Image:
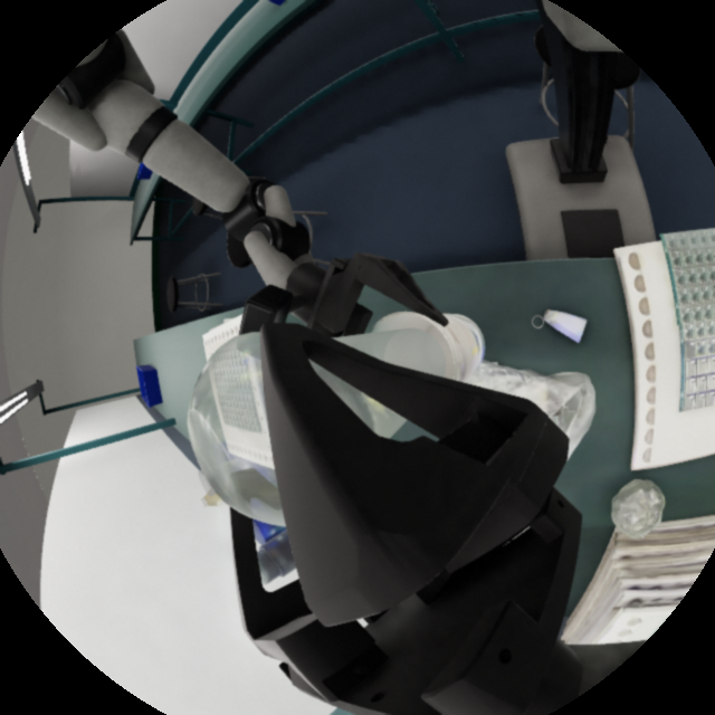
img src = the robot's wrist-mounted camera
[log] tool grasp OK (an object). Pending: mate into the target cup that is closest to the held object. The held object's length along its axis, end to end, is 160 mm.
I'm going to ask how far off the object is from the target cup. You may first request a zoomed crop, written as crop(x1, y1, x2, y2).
crop(200, 180, 630, 610)
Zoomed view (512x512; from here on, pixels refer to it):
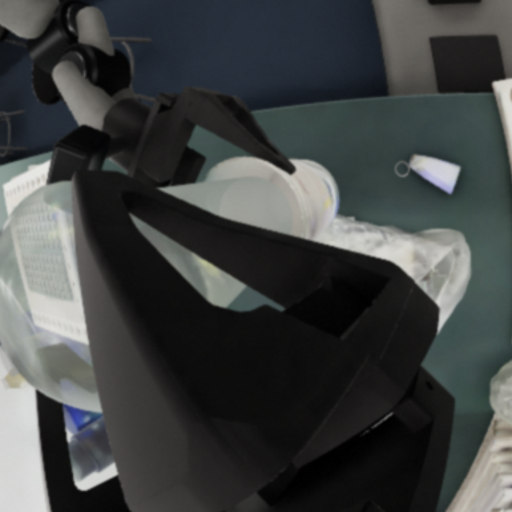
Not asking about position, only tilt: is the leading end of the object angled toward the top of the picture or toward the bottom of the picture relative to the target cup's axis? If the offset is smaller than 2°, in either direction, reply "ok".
up
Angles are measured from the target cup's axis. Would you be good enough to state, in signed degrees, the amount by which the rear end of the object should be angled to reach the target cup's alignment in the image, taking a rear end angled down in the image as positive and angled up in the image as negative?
-2.9°
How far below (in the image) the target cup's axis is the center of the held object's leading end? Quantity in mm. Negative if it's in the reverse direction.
-1
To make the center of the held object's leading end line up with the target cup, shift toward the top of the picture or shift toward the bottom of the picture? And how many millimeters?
down, 1 mm
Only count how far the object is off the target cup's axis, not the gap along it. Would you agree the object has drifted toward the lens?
Yes
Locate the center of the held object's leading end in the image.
(254, 217)
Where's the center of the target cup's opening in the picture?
(244, 222)
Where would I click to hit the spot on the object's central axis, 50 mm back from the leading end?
(212, 238)
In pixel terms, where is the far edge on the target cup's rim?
(199, 239)
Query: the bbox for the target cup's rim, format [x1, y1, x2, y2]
[195, 160, 303, 279]
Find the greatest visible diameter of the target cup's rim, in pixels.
123 px
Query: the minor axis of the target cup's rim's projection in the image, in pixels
105 px
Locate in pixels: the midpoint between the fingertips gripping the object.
(63, 280)
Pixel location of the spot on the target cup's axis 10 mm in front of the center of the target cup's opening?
(236, 224)
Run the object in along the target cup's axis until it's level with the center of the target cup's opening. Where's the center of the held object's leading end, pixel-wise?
(259, 215)
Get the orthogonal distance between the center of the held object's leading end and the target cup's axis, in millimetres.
13 mm
